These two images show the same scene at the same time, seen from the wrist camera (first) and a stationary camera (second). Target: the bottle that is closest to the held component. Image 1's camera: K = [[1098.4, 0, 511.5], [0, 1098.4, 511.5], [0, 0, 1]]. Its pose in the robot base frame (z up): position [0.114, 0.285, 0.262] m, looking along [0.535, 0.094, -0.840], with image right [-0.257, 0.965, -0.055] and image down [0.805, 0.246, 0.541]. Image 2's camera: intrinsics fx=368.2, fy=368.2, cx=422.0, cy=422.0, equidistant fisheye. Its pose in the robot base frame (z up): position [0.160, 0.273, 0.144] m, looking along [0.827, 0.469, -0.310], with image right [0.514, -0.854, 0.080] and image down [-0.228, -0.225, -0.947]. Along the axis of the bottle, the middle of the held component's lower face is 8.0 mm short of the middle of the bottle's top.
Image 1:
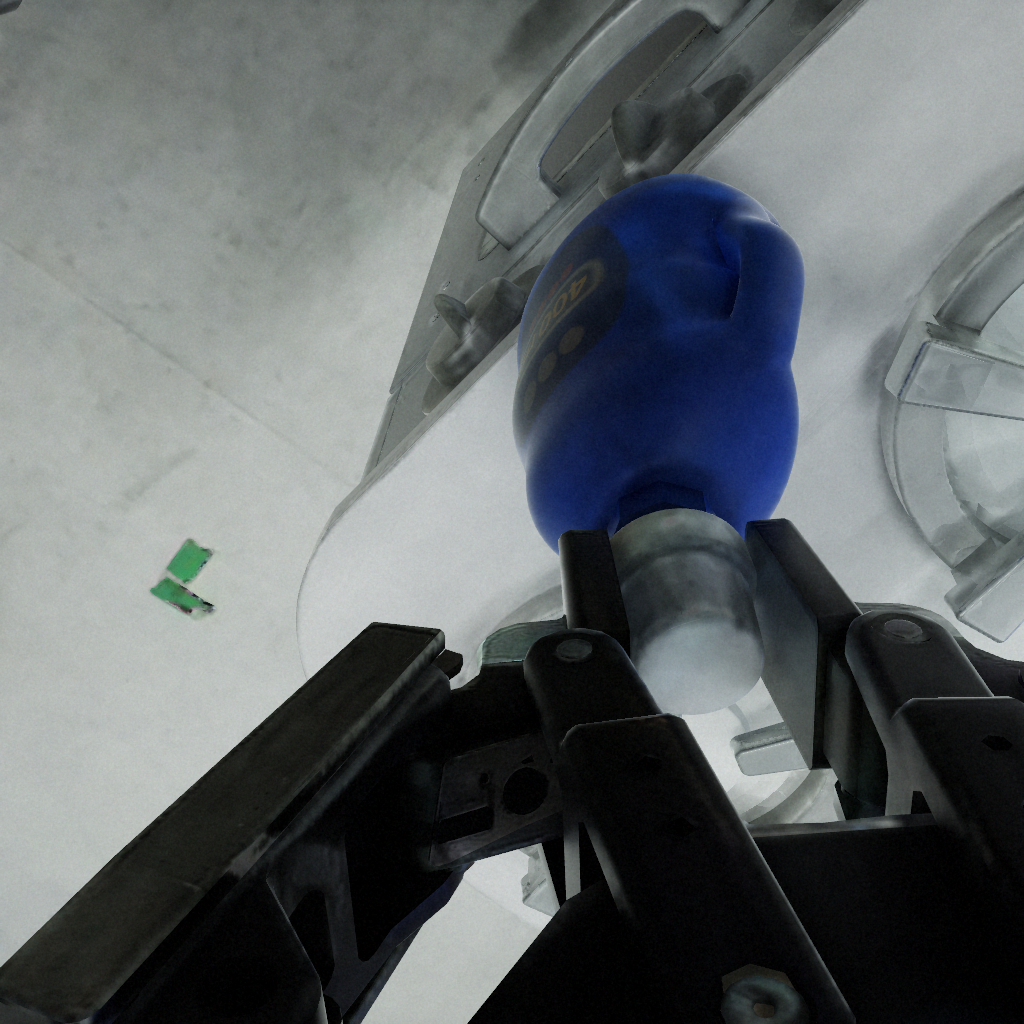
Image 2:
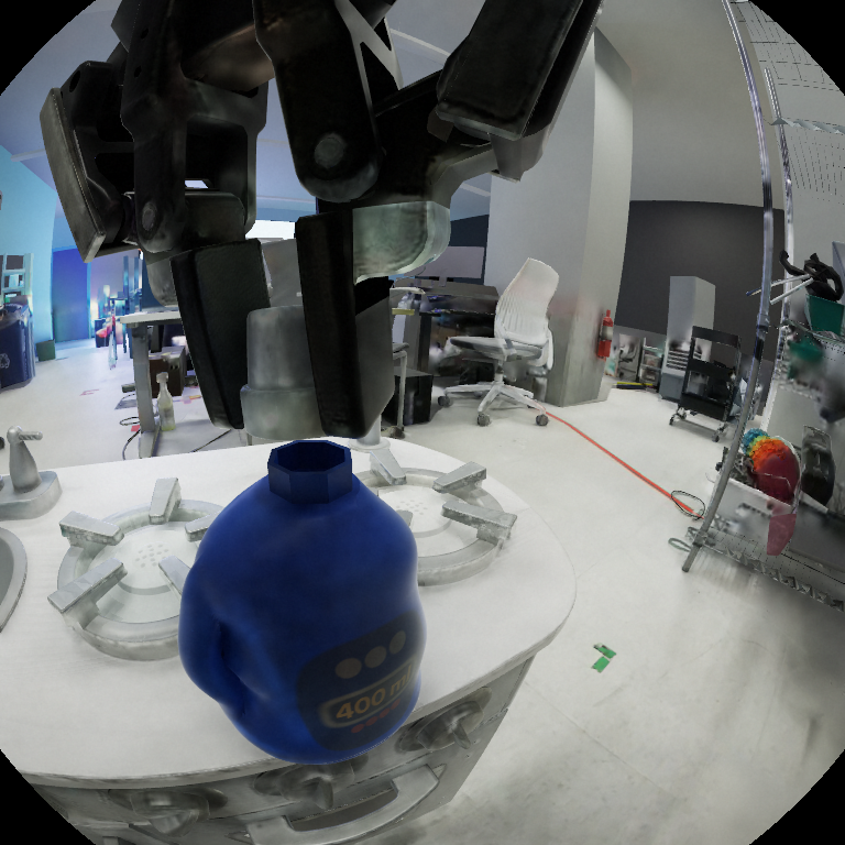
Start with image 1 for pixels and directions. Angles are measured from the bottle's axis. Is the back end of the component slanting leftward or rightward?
It slants rightward.
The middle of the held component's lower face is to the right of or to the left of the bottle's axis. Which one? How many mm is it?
Right, 1 mm
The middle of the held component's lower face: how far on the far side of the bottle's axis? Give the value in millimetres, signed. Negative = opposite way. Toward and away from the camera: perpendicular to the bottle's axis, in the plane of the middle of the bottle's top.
-2
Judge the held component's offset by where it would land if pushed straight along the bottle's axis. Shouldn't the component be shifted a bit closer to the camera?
No
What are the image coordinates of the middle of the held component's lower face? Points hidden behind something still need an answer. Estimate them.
(671, 571)
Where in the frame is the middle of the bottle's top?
(665, 552)
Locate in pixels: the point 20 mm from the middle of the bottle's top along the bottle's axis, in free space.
(673, 627)
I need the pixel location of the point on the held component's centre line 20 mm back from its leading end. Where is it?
(695, 651)
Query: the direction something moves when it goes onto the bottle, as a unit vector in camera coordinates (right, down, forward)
[0.06, -0.54, 0.84]
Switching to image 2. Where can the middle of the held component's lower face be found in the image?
(303, 422)
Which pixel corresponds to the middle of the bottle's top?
(310, 455)
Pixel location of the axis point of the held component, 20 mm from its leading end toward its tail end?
(294, 325)
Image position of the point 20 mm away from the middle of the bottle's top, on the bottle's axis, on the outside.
(309, 364)
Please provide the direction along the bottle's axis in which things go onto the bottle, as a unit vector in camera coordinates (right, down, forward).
[-0.08, 0.95, 0.31]
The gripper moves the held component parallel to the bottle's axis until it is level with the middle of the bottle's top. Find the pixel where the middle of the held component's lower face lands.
(304, 457)
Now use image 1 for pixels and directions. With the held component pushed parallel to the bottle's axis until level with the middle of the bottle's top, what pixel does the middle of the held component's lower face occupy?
(668, 543)
